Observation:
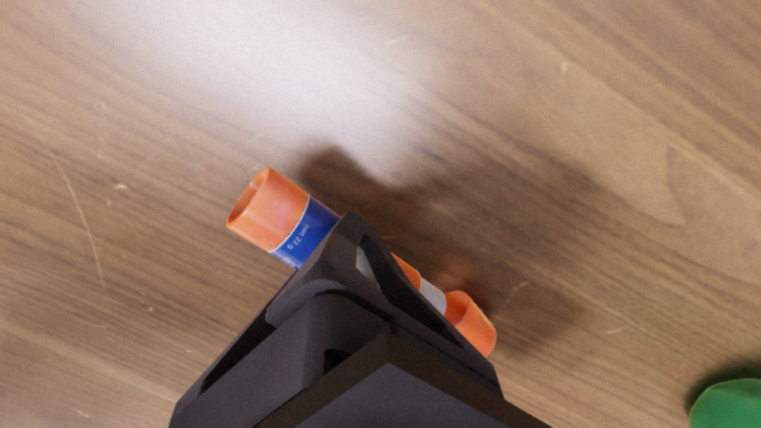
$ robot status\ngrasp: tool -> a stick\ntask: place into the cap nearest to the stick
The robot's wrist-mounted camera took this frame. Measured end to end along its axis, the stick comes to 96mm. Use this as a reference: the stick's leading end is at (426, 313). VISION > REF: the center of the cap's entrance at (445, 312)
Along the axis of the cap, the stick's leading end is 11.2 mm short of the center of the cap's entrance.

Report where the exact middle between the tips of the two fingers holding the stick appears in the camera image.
(339, 243)
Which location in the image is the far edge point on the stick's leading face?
(415, 301)
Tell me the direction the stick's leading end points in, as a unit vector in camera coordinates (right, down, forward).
[0.72, 0.54, 0.42]
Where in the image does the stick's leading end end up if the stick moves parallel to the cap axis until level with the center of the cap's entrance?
(440, 328)
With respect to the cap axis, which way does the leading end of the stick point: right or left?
Right
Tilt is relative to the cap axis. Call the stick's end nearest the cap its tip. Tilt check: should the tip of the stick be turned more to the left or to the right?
left
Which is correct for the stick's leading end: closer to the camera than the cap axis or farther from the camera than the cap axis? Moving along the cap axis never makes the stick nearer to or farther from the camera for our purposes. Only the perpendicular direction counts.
Closer
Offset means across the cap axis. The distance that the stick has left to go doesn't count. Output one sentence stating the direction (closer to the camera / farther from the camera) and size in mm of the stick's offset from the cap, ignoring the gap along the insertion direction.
The stick is 7 mm closer to the camera.
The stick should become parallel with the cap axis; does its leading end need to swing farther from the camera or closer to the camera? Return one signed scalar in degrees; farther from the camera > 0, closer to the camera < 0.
-7
